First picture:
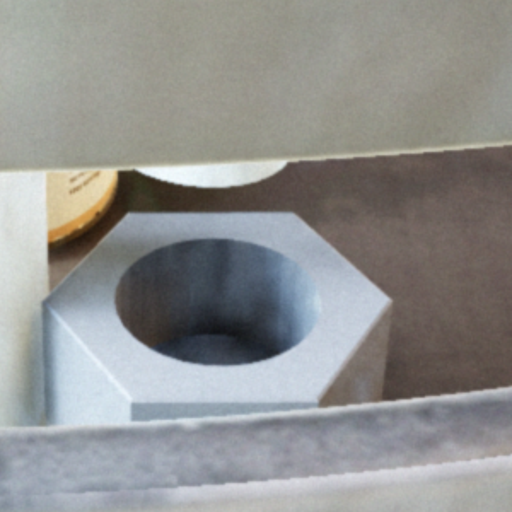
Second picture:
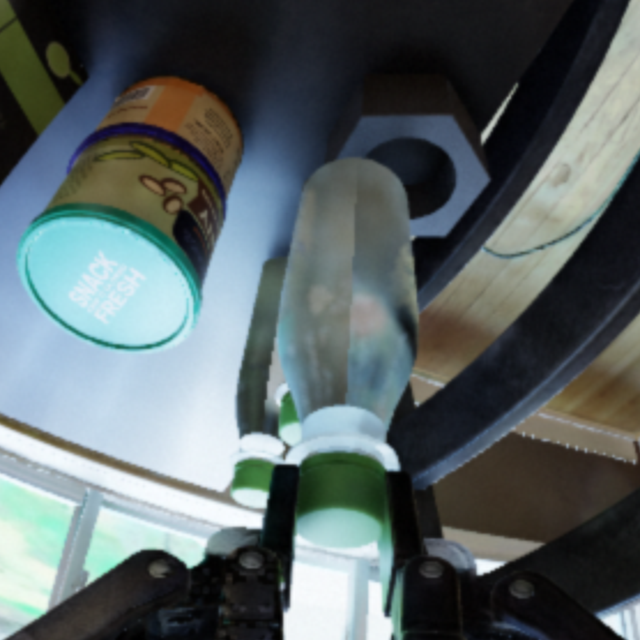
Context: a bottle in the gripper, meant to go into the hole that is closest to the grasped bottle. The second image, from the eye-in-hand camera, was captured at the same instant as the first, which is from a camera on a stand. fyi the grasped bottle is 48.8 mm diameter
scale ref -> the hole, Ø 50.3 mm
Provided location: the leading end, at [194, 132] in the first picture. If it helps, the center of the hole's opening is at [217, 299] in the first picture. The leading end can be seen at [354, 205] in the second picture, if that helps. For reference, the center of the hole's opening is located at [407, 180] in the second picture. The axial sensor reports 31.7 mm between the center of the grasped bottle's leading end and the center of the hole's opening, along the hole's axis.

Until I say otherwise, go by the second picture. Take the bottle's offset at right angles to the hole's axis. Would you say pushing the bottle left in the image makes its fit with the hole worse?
Yes
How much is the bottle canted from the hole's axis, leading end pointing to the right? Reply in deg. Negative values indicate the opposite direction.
-1
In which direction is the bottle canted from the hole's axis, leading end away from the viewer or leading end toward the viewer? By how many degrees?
away, 6°
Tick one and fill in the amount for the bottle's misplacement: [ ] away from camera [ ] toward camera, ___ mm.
Toward camera, 7.7 mm
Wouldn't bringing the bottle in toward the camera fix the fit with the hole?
No
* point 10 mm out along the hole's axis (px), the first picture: [218, 266]
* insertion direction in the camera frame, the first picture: [-0.02, 0.79, 0.61]
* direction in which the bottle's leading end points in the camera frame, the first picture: [-0.12, 0.81, 0.57]
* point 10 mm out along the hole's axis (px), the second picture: [407, 191]
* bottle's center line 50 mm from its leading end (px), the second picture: [351, 271]
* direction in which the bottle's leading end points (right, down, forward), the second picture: [0.02, -0.53, 0.85]
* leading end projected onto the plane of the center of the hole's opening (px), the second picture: [356, 167]
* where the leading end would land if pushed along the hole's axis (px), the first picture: [191, 237]
